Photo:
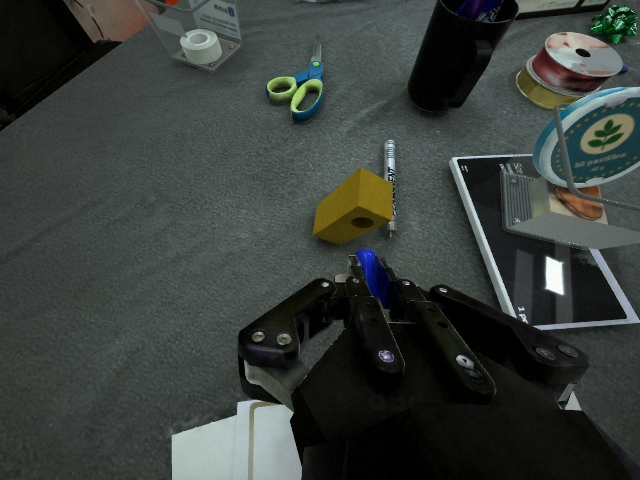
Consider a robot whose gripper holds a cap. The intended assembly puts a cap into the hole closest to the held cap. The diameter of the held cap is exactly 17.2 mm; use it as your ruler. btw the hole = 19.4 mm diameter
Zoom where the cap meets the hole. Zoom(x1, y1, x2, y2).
zoom(320, 200, 420, 300)
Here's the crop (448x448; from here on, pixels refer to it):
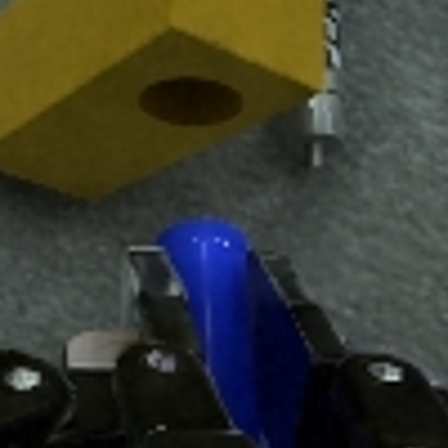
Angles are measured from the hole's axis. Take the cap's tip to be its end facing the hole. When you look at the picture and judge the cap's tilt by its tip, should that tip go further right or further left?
The tip should go further right.
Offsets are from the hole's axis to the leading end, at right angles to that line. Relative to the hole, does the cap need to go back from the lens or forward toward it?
Forward toward the lens, 7 mm.
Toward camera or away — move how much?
7 mm toward the camera.
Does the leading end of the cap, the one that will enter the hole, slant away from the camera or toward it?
away
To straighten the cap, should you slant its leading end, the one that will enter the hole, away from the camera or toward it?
toward
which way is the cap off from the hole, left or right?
right
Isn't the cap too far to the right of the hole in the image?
Yes
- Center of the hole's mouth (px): [190, 103]
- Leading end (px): [200, 241]
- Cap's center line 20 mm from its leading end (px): [207, 342]
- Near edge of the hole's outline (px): [191, 77]
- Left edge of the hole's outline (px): [138, 101]
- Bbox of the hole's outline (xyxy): [138, 77, 243, 126]
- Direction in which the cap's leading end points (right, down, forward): [0.05, -0.83, 0.55]
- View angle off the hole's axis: 62.2°
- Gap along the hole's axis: 25 mm
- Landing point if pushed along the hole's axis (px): [206, 120]
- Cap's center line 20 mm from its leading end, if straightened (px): [194, 348]
